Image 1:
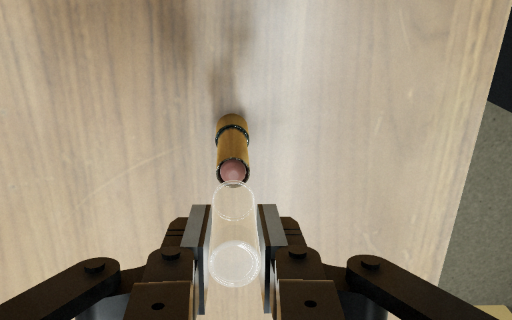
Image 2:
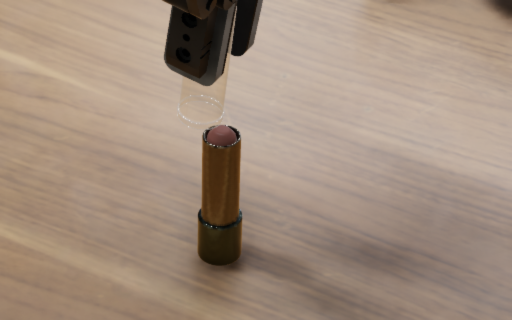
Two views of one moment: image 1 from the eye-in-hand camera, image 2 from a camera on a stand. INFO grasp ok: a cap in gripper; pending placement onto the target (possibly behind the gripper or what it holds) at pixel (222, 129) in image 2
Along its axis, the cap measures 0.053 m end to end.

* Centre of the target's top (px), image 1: (233, 176)
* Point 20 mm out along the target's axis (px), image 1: (233, 198)
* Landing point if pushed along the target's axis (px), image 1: (233, 195)
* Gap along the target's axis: 3.0 mm
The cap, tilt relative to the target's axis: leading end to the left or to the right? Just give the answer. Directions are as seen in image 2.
Left
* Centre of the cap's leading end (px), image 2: (200, 115)
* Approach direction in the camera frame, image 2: [-0.03, 0.80, 0.60]
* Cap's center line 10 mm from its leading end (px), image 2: (202, 95)
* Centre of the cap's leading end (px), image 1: (233, 199)
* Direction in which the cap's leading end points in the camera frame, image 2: [-0.11, 0.77, 0.63]
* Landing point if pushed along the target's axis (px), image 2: (200, 122)
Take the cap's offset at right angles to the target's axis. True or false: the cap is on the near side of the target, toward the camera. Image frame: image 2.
False
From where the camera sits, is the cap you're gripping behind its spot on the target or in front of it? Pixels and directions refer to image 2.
Behind
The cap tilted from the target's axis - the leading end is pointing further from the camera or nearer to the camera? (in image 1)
Further
